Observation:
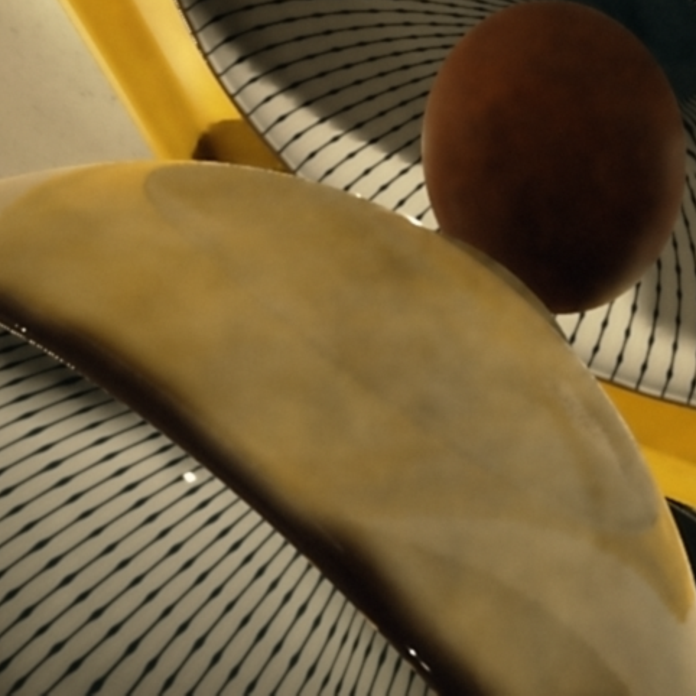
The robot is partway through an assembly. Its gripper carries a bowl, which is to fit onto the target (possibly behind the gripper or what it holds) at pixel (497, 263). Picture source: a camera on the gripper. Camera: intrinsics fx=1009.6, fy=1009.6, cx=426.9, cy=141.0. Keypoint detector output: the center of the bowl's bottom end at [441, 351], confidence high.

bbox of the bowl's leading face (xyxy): [312, 219, 590, 470]
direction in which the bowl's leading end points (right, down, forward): [0.47, -0.49, 0.73]
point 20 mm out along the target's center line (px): [438, 370]
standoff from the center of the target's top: 15.7 mm
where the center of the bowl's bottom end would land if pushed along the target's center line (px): [487, 269]
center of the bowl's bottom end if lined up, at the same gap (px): [451, 346]

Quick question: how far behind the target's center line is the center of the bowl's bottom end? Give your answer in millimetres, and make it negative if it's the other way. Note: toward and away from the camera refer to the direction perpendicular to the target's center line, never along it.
3.5

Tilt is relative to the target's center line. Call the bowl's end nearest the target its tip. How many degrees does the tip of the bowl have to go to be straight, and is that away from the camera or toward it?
16°, toward the camera

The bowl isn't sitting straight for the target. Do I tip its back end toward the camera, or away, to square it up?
Away

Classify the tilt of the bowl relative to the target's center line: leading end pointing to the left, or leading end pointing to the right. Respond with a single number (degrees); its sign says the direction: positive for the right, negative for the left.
5

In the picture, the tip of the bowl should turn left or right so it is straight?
left
